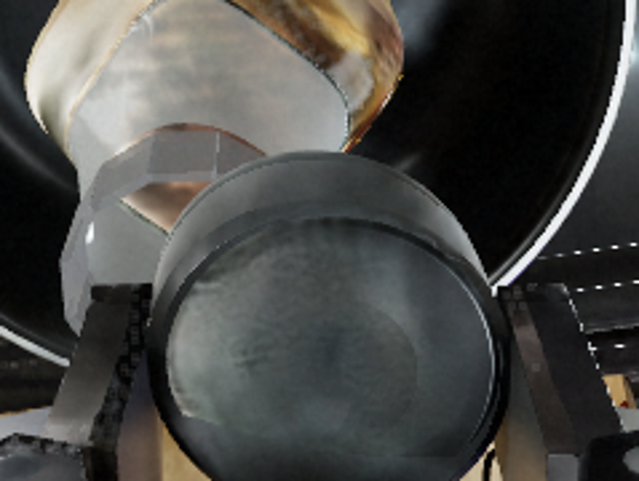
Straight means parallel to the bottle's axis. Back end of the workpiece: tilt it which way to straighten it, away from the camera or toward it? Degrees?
Away from the camera, 4.2°
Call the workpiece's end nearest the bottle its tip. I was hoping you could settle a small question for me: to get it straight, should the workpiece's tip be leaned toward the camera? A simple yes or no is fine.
Yes
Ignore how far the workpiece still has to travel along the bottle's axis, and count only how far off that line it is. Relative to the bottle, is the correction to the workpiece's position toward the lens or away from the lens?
Away from the lens
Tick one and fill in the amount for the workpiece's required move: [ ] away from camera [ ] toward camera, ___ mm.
Away from camera, 7.0 mm
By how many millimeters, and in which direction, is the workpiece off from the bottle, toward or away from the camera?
7.0 mm toward the camera
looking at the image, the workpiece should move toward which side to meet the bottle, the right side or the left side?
the left side
